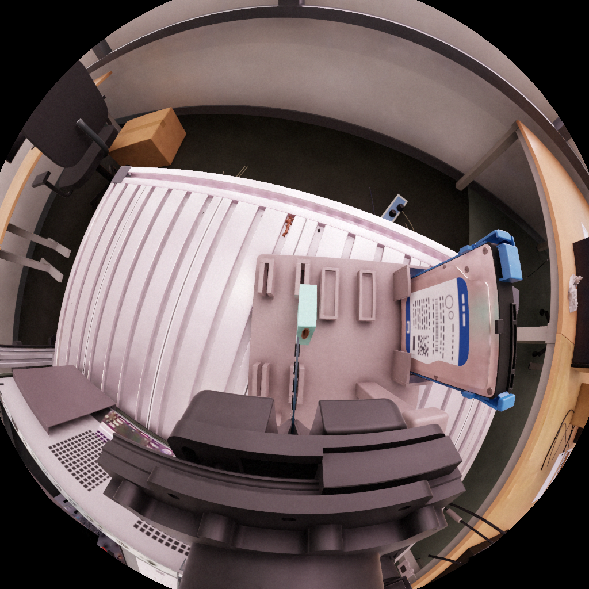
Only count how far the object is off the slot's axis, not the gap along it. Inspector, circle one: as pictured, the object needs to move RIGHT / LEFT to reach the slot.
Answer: Right

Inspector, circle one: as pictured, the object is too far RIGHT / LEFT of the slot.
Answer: Left

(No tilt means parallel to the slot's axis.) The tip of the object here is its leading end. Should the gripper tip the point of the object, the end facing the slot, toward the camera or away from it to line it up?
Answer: Away from it

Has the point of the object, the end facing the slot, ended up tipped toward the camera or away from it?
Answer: Toward the camera

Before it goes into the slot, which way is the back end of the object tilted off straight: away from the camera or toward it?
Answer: The back end is tilted 8° away from the camera.
